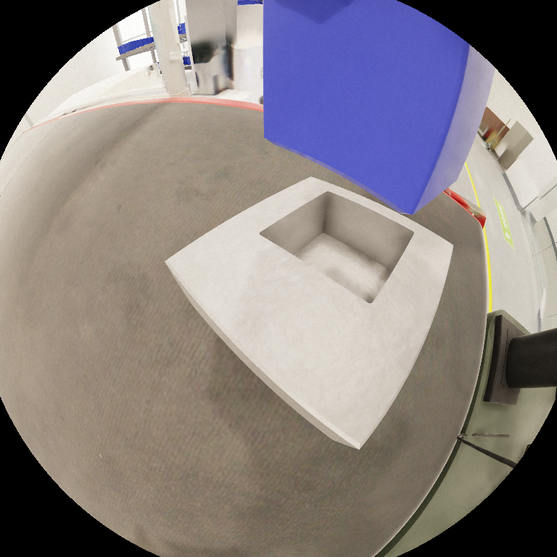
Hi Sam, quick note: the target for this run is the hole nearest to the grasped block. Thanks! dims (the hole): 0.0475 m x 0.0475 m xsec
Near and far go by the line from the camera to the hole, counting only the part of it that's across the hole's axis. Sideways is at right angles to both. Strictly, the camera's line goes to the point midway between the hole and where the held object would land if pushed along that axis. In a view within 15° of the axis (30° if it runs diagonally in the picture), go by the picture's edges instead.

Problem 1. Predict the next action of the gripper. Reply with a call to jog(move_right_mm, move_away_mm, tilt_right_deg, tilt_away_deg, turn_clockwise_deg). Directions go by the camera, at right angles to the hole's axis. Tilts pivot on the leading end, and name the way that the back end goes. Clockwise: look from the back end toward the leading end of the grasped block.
jog(-4.2, 2.3, -5, 2, -10)
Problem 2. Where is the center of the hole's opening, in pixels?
(344, 230)
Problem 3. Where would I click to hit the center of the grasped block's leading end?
(371, 157)
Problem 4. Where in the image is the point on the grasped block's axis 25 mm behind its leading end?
(388, 78)
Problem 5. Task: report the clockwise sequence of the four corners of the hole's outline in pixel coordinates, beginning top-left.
(257, 233), (327, 190), (414, 232), (370, 304)
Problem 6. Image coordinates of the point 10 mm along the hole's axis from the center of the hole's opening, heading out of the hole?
(349, 209)
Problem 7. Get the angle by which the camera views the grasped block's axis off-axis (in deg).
73°
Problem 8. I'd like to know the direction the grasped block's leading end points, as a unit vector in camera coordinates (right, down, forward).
[-0.01, 0.58, 0.82]
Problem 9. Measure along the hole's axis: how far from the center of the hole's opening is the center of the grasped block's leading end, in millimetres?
31.4 mm
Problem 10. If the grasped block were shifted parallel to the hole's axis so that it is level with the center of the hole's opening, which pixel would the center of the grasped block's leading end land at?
(354, 236)
